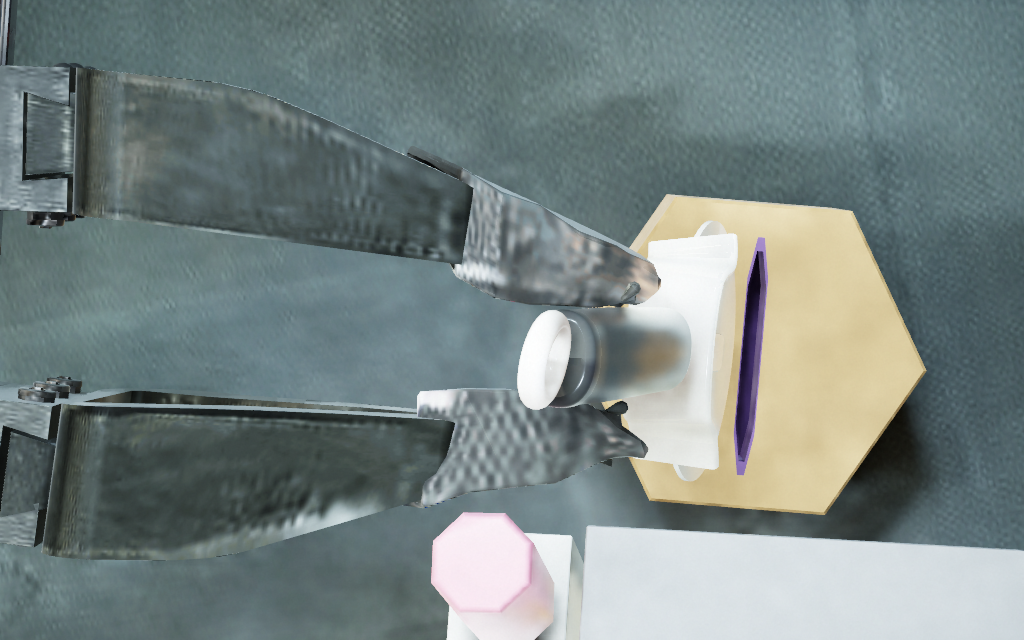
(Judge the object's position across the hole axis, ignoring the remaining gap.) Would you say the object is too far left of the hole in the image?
Yes
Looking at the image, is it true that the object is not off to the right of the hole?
Yes
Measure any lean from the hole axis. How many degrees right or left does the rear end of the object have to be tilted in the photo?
17° right.
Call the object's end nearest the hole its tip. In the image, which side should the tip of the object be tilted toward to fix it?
Left
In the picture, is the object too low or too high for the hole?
It's too high in the picture.
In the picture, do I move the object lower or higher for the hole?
Move it lower in the picture.
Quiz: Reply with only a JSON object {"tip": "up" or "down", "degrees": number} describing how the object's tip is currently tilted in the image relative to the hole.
{"tip": "down", "degrees": 3}
